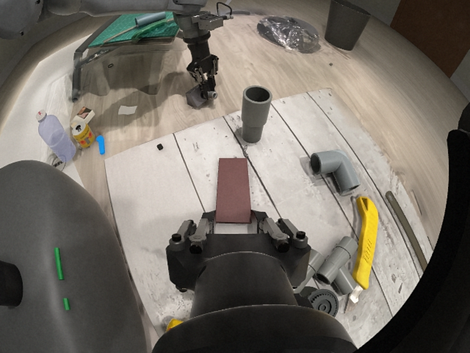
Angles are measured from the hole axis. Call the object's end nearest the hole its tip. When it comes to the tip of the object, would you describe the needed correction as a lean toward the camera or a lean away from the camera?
Away

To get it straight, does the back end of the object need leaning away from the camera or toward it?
Toward the camera
